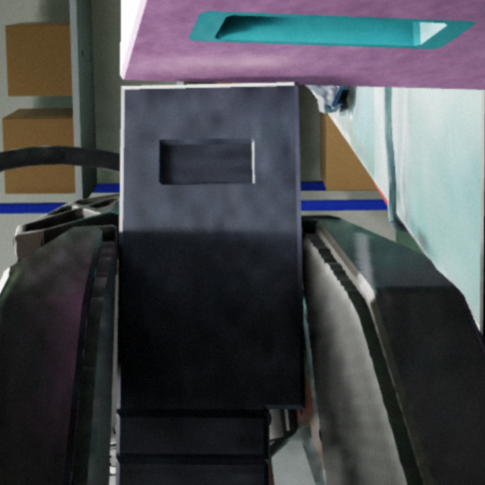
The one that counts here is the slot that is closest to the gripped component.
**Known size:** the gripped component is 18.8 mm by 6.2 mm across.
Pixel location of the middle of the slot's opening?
(328,31)
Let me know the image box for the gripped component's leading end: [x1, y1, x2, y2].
[120, 81, 298, 97]
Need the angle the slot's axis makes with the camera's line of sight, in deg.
74.3
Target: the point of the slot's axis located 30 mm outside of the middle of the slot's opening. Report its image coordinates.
(338,359)
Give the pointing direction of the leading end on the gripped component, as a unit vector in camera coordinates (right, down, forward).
[0.00, -0.98, 0.20]
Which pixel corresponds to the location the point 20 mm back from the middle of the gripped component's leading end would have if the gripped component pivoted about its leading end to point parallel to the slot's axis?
(212,276)
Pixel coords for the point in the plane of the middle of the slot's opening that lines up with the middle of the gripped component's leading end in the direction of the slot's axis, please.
(211,69)
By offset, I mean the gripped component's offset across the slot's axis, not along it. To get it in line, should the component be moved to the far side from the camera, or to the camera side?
To the camera side, 14.2 mm.
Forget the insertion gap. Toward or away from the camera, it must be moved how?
Toward the camera
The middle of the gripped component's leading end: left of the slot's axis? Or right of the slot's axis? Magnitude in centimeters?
1.19 cm left
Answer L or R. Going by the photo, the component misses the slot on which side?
L
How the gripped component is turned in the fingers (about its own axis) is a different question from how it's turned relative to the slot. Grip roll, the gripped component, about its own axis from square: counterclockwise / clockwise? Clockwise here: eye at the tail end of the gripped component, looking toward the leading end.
Counterclockwise
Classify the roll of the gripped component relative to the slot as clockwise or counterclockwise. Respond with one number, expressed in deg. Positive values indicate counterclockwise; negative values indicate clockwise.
13.4
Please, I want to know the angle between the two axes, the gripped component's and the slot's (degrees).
0.1
